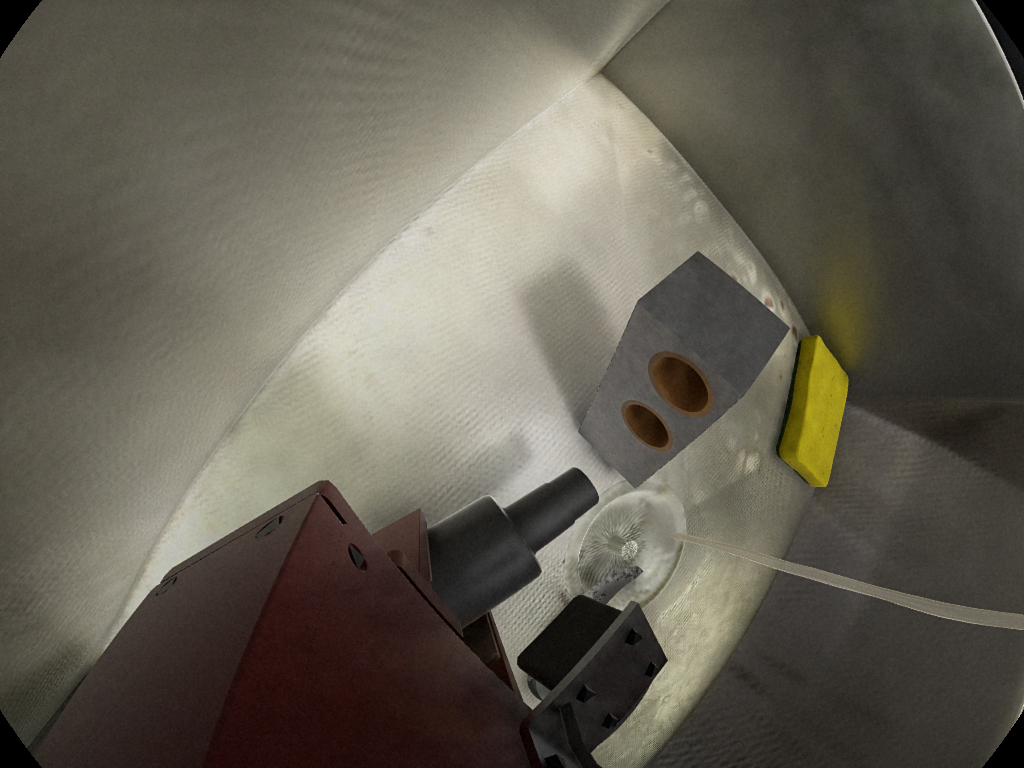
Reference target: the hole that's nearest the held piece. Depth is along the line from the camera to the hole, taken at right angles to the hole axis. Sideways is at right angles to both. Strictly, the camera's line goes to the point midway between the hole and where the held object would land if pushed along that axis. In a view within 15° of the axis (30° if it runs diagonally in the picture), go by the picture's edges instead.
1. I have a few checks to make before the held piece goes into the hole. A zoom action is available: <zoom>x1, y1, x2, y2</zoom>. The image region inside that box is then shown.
<zoom>430, 360, 730, 660</zoom>
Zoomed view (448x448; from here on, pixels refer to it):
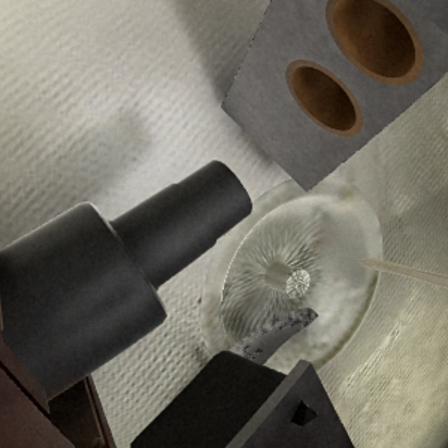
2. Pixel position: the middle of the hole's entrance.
(323, 99)
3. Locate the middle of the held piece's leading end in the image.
(233, 185)
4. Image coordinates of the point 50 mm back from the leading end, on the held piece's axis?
(70, 295)
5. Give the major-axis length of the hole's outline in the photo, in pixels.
82 px
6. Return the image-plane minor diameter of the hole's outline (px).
41 px
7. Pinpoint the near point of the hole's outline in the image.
(338, 83)
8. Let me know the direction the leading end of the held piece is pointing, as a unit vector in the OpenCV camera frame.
[0.83, -0.51, 0.23]
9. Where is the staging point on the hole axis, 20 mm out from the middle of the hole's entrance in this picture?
(274, 148)
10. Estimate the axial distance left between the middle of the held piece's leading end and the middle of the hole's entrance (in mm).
31.7 mm
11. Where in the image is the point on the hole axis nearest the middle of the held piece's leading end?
(243, 179)
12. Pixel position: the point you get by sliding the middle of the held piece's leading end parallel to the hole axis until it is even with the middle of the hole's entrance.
(310, 108)
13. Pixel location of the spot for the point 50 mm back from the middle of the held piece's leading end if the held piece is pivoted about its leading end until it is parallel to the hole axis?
(87, 317)
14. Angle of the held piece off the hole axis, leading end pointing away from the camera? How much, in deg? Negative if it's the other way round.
-4
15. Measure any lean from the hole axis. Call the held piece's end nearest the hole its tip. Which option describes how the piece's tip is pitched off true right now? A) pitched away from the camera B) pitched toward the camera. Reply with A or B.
B
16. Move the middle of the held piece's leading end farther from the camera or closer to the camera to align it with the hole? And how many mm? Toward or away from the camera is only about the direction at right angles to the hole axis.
closer, 8.5 mm
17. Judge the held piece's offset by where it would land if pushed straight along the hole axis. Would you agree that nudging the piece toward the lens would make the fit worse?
No
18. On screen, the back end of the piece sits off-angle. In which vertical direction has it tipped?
Up
